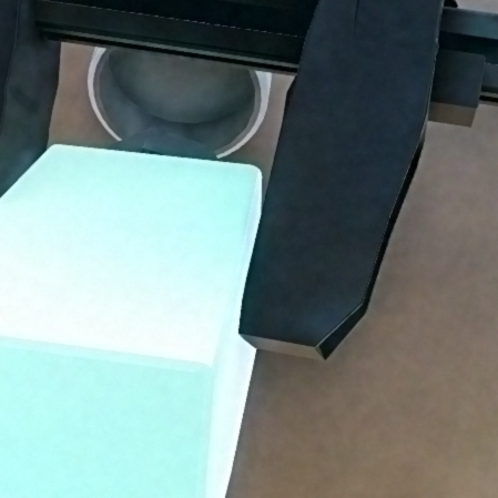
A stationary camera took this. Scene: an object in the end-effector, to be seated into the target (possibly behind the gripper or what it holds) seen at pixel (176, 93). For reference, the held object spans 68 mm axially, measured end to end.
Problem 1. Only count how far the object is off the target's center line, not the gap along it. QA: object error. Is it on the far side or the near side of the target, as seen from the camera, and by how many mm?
Far side, 3.7 mm

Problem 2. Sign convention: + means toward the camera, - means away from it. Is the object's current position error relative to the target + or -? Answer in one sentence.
The error is -.

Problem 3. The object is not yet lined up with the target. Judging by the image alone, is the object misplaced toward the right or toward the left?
Toward the right

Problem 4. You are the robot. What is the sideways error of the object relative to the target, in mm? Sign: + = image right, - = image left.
+1.3 mm

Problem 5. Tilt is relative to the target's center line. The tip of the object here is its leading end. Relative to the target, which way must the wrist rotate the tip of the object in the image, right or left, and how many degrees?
Left, 6 degrees

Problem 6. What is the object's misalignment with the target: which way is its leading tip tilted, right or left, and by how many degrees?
Right, 6 degrees

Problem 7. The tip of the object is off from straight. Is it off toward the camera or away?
away

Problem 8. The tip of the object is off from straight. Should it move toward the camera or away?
toward

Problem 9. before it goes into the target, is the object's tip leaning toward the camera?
no
